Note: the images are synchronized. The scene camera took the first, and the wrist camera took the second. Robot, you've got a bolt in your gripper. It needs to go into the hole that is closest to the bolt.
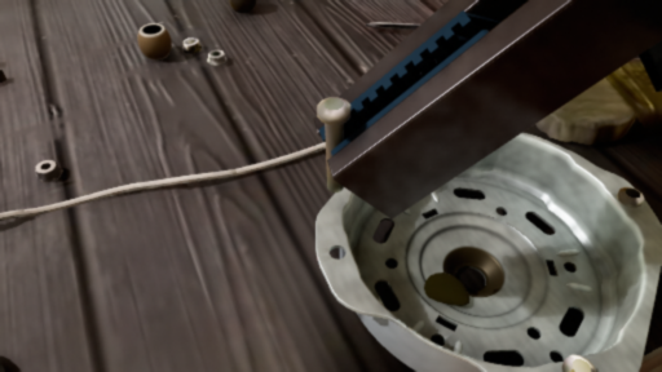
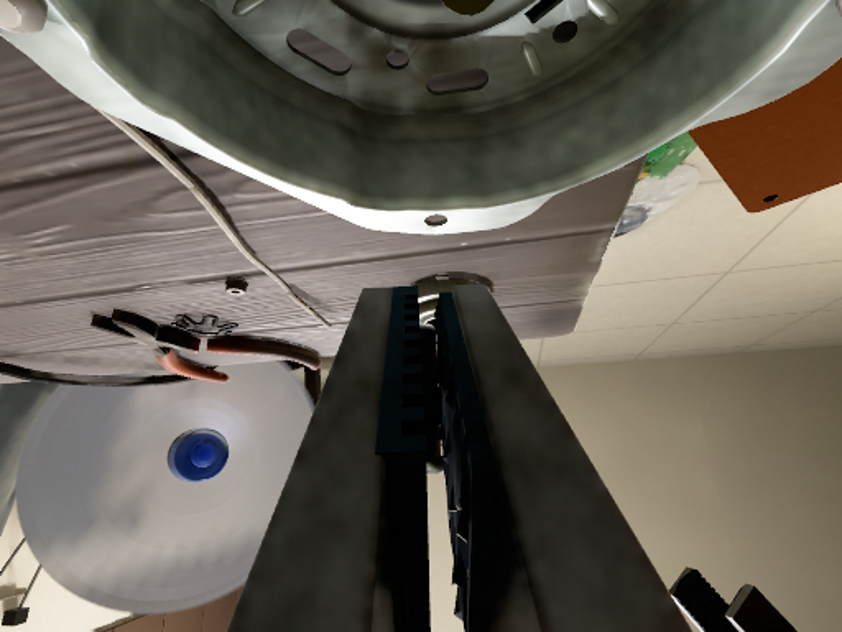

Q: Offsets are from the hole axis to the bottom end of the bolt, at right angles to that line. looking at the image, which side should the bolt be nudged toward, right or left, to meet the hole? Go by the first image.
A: right
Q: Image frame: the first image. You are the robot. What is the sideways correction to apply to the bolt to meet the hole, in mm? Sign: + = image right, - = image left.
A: +1.5 mm
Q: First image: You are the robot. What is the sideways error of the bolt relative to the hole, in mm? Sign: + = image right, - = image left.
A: -1.5 mm
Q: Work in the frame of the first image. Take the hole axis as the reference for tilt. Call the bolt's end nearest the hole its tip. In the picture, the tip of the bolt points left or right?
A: right
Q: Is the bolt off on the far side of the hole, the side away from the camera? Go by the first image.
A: Yes
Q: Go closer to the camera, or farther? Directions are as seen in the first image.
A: Closer.
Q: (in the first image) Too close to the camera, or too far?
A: Too far.
